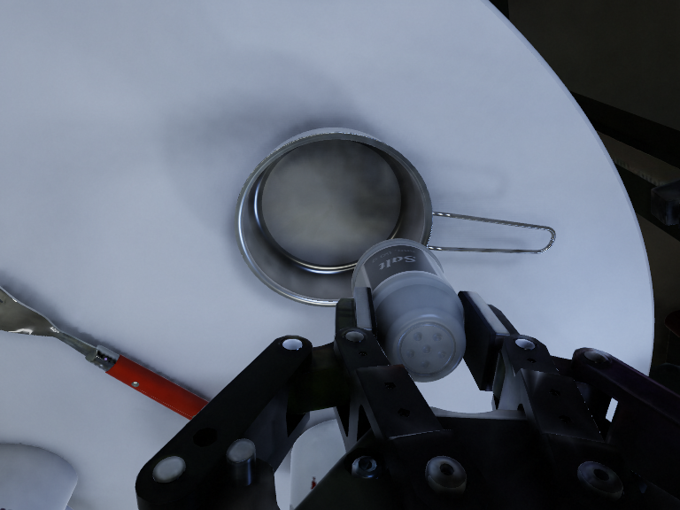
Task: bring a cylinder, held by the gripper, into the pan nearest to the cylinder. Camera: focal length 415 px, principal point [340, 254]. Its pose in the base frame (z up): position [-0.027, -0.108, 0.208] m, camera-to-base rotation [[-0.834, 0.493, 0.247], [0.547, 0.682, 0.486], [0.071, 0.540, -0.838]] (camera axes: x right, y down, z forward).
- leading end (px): [397, 282]
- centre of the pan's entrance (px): [335, 231]
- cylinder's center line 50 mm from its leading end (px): [415, 323]
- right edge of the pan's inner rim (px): [427, 209]
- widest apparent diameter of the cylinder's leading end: 92 px
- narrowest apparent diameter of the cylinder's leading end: 86 px
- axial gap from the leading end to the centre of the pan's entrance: 15.1 mm
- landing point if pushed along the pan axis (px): [391, 265]
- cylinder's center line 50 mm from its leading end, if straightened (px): [420, 356]
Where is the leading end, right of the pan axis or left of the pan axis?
right
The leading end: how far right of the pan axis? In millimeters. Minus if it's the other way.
24.5
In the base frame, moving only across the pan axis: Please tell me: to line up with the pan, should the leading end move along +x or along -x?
+x
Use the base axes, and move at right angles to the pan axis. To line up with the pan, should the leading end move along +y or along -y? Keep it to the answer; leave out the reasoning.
-y
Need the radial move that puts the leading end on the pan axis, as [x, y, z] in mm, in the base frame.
[13.0, -35.1, 0.0]
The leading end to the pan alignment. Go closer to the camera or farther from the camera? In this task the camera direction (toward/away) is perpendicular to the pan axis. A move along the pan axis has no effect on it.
closer
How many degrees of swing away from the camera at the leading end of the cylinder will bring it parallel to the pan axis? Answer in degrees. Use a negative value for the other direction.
-19
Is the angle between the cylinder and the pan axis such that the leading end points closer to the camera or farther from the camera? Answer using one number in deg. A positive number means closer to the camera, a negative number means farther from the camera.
-19
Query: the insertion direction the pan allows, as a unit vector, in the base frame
[0.00, 0.00, -1.00]
